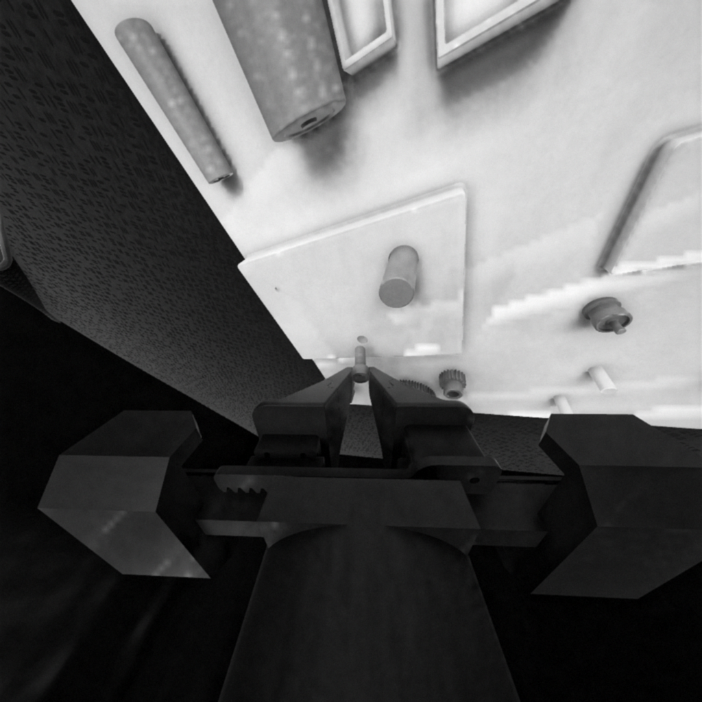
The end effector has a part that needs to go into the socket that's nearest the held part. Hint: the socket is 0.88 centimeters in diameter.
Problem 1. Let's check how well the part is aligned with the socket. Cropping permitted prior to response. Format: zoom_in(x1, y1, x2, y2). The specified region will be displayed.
zoom_in(300, 310, 400, 410)
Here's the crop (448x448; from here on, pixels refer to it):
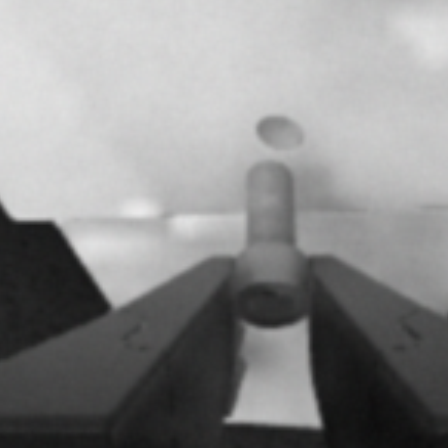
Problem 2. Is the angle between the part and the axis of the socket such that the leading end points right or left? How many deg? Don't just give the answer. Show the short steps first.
Leading end at (269, 176)
20 mm back along its center line: (271, 264)
If it were straight, that would be at (241, 263)
The difference has a component of 29.0 px right
At about 6.15 px/mm, that's 29.0 / 6.15 = 4.7 mm
Its back end leans asin(4.7 / 20) = 14° that way, so its leading end points left
Answer: Left, 14°
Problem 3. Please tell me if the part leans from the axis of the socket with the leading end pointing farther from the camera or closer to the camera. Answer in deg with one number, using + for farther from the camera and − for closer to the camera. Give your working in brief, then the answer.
If it were straight, the part would be seen about 49° from end-on
It's seen about 46° from end-on
Its back end leans 49 - 46 = 3° closer to the camera, so its leading end points farther from the camera
Answer: 3
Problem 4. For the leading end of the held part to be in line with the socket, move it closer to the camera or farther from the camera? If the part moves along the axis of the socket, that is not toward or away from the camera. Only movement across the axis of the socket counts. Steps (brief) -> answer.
Leading end at (269, 176), socket at (280, 134)
Gap along the axis ≈ 12.9 mm
Pushed straight in, it lands at (285, 127)
Its miss has a component of 8.4 px closer to the camera
Scale that way ≈ 3.72 px/mm
Offset = 8.4 / 3.72 = 2.3 mm
Answer: Farther
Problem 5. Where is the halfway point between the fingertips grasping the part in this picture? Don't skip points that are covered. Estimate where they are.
(278, 275)
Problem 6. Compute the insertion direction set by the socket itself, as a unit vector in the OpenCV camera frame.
[0.26, -0.72, 0.64]
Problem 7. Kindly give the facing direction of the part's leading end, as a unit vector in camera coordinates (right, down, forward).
[0.02, -0.73, 0.69]
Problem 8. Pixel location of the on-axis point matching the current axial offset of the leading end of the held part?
(263, 183)
